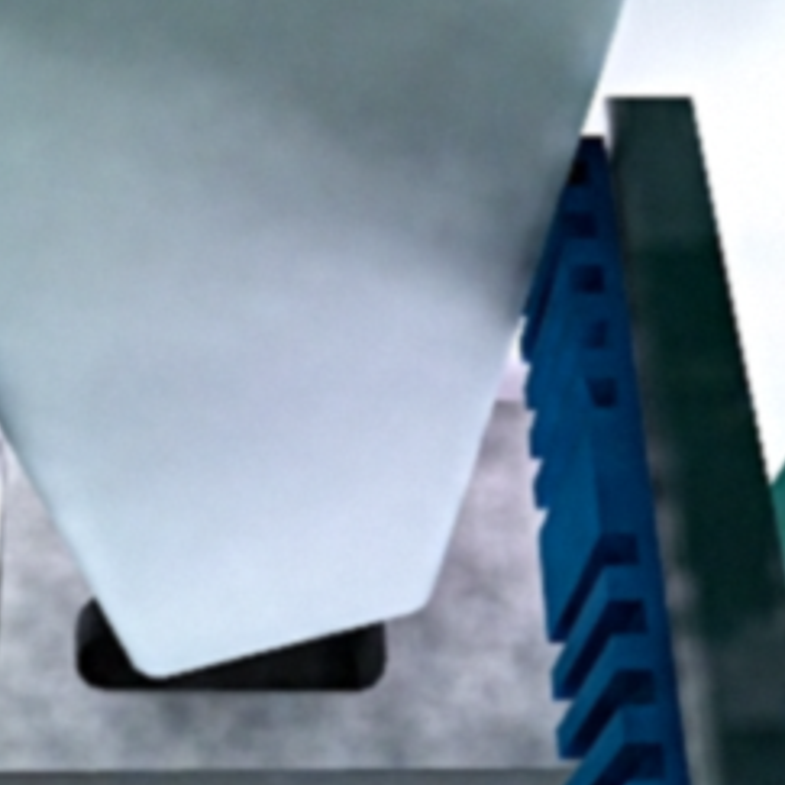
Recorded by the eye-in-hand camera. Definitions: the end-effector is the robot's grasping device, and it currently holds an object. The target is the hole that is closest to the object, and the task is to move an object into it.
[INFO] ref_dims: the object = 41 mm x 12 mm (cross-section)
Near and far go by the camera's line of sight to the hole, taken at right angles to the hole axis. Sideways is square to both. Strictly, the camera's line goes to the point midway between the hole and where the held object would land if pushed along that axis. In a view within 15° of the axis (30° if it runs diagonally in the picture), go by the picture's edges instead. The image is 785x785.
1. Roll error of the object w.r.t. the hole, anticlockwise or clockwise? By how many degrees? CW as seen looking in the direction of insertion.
anticlockwise, 13 degrees
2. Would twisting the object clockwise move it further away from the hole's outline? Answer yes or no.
No
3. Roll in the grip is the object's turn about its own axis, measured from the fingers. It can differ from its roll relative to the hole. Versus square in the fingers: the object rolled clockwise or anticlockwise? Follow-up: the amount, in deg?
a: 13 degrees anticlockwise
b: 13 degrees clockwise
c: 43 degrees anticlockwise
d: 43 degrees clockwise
a
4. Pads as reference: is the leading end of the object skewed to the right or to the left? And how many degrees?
0 degrees
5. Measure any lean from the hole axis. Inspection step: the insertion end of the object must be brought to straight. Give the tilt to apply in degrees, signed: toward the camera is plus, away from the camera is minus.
5°
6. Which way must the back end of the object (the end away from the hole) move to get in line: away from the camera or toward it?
Away from the camera
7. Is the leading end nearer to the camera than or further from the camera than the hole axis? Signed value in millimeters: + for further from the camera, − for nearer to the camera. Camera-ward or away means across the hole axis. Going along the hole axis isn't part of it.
5
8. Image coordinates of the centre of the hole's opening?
(233,642)
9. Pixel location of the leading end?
(278,600)
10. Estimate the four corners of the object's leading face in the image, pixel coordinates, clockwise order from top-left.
(115,595), (416,520), (440,605), (134,684)
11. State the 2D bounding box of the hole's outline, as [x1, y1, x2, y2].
[72, 593, 387, 691]
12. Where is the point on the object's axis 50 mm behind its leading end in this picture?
(269,483)
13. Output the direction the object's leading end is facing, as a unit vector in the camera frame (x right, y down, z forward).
[-0.04, 0.35, 0.93]
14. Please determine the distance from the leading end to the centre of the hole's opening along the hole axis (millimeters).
9 mm
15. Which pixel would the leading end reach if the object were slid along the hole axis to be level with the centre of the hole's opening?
(270,618)
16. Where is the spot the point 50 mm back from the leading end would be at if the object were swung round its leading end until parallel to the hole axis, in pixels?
(340,466)
